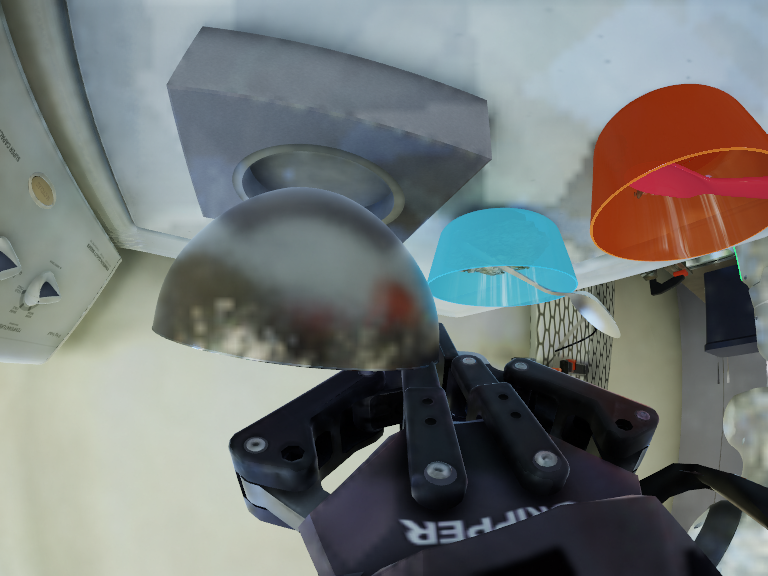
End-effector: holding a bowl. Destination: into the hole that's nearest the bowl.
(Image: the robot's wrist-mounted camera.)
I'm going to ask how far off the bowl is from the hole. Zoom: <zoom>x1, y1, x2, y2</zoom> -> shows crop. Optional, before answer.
<zoom>150, 0, 570, 420</zoom>
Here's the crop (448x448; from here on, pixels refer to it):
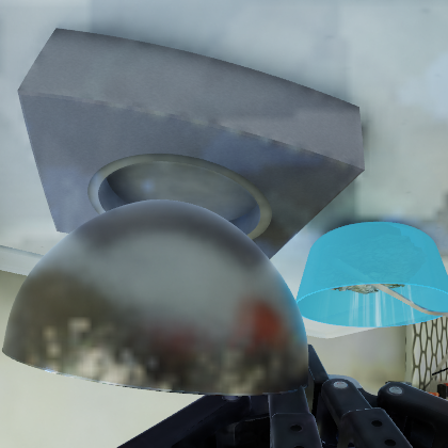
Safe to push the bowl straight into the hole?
Not yet. Tilt the bowl's back end 12° to the near side, pivoting on its leading end. Shift the bowl 24.3 mm to the far side. Then push it straight in.
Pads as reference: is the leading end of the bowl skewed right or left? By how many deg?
right, 7°
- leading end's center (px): [176, 213]
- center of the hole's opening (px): [178, 210]
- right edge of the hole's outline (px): [257, 225]
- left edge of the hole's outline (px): [98, 197]
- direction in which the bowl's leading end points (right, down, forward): [0.13, -0.99, 0.07]
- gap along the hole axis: 14.6 mm
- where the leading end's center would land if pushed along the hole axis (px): [182, 184]
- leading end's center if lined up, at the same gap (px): [173, 237]
